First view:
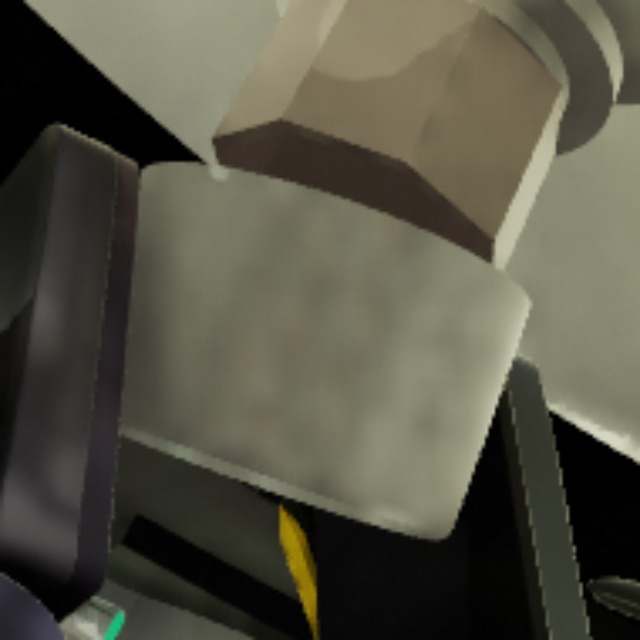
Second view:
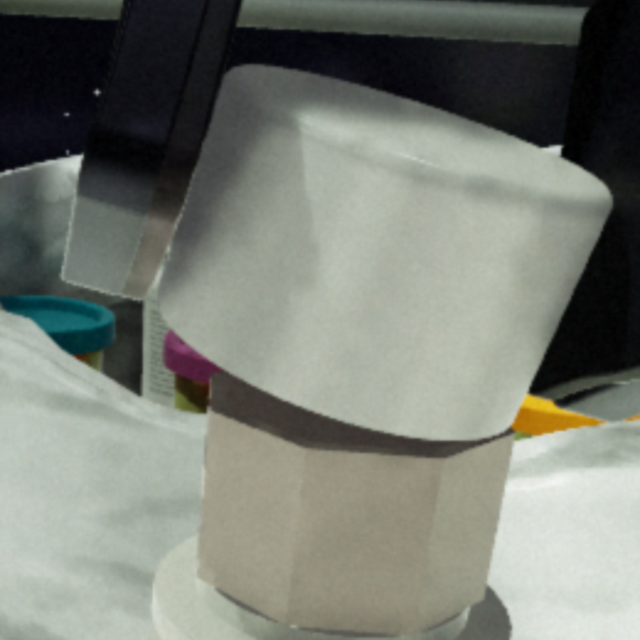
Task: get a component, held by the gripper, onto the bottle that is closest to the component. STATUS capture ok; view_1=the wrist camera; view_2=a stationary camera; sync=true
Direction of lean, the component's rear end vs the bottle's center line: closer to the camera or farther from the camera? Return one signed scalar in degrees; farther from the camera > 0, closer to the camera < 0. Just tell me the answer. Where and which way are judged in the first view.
12
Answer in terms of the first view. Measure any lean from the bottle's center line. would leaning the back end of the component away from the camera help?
no
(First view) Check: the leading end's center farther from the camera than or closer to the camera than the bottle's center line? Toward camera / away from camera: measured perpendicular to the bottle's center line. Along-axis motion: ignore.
Closer
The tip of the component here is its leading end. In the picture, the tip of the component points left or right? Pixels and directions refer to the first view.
left
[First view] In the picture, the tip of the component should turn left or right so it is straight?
right
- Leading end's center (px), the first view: [333, 246]
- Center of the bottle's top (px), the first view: [352, 221]
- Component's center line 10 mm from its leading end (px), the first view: [287, 374]
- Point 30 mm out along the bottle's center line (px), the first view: [170, 568]
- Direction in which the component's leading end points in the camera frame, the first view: [0.35, -0.89, 0.31]
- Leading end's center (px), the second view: [335, 343]
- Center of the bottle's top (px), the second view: [354, 399]
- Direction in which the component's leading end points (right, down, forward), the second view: [-0.26, 0.85, 0.45]
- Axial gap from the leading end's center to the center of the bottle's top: 4 mm
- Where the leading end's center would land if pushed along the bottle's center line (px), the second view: [329, 389]
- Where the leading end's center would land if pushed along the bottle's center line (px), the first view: [354, 204]
